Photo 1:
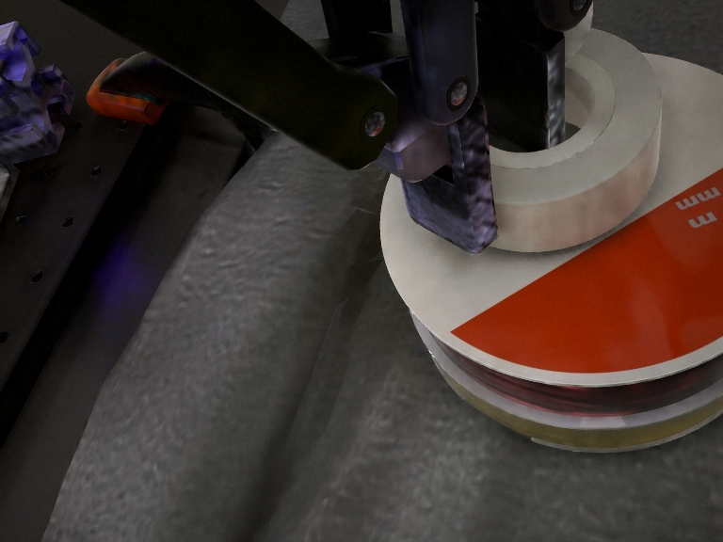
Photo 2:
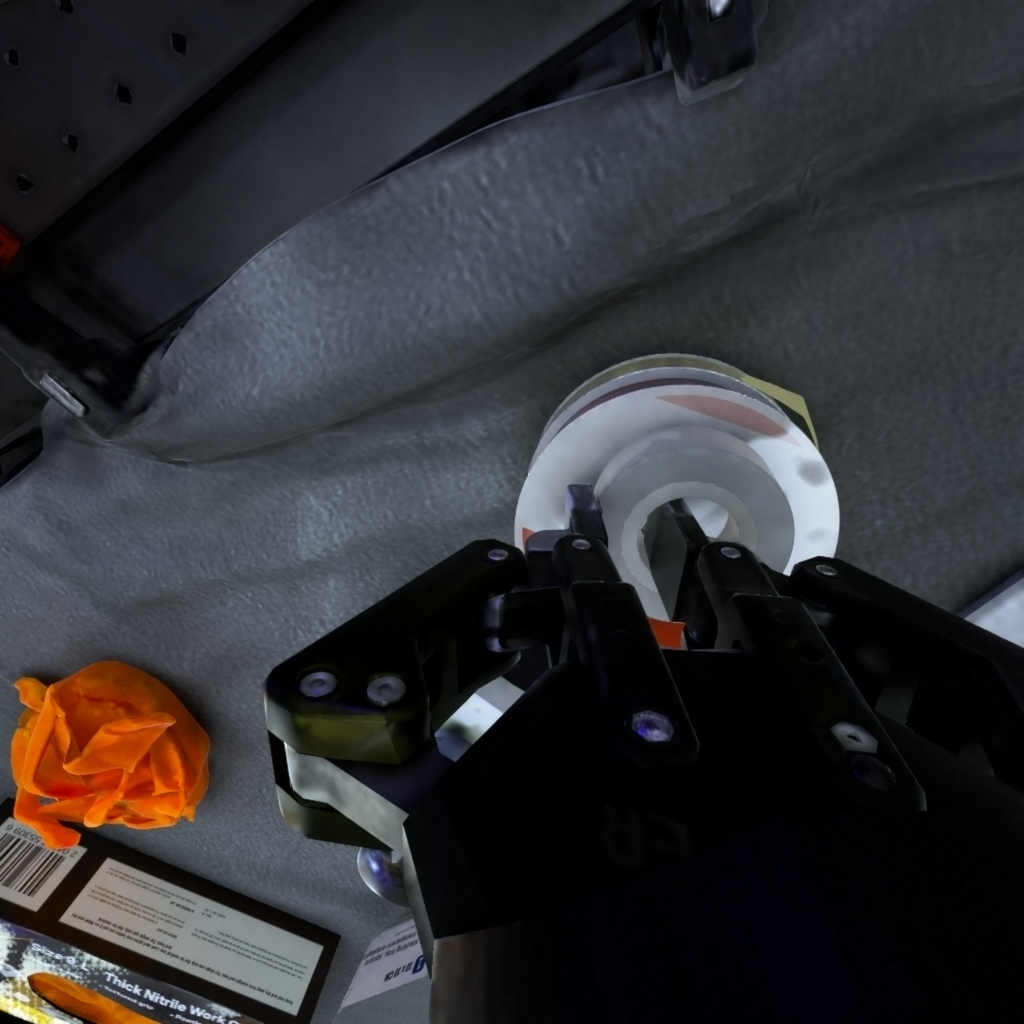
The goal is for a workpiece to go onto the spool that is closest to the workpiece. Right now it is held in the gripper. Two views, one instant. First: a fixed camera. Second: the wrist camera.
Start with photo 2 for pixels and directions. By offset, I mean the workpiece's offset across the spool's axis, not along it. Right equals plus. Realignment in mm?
-6 mm
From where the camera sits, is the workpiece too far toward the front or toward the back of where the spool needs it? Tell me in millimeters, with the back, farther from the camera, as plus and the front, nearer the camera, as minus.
-11 mm
